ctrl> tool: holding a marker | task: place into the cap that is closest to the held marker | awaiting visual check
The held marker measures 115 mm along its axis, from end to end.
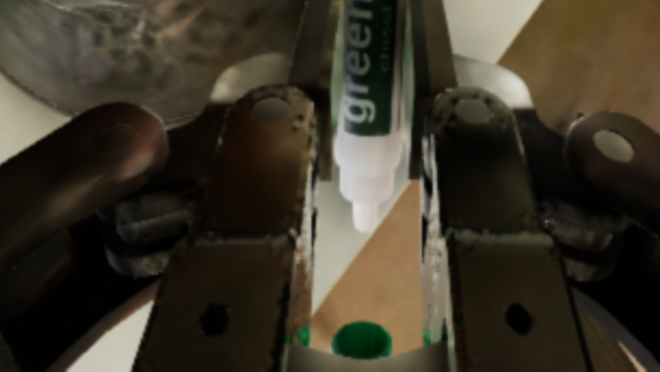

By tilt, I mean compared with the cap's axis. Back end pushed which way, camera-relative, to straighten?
Away from the camera.
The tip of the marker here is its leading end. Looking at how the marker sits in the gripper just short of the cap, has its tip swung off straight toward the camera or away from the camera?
Its tip has swung 12° away from the camera.
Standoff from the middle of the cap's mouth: 0.0273 m
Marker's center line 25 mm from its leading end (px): (368, 140)
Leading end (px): (364, 231)
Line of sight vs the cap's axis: 54°
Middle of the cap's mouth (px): (361, 340)
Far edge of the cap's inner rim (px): (362, 322)
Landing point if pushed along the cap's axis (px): (360, 340)
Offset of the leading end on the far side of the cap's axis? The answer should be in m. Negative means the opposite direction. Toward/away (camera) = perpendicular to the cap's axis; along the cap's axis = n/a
0.0000
